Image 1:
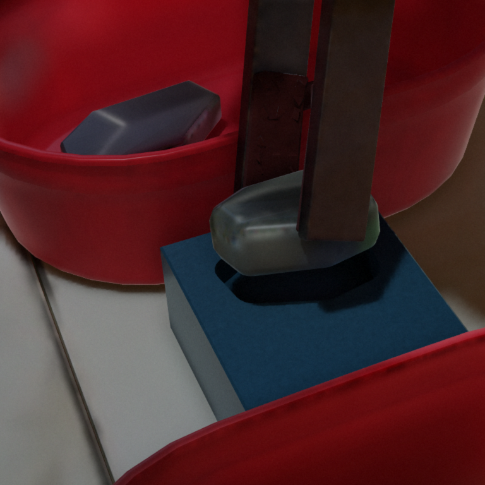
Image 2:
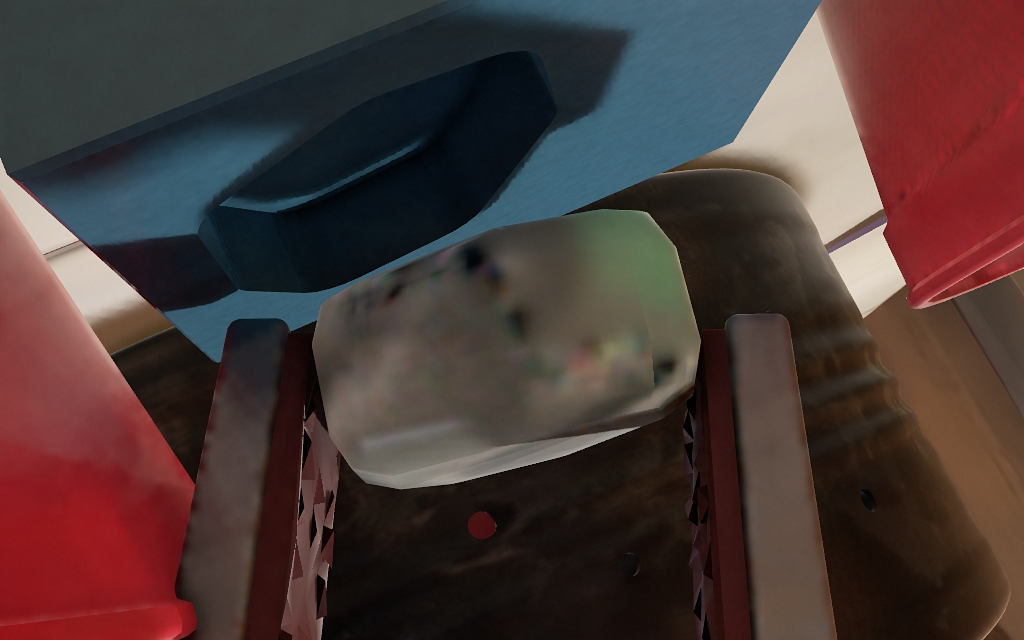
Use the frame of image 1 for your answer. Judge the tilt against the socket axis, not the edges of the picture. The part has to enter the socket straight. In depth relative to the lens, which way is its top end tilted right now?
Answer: Away from the lens

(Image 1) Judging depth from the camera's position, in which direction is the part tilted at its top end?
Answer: Away from the camera's position

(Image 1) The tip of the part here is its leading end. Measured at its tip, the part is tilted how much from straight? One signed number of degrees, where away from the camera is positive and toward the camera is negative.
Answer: -10°

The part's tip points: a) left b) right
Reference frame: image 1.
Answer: b

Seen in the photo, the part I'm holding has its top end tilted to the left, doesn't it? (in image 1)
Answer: Yes

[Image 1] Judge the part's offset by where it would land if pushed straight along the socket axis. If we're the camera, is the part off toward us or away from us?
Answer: toward us

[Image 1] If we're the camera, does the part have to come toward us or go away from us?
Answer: away from us

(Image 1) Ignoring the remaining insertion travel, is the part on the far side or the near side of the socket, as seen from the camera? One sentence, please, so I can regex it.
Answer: It is on the near side.
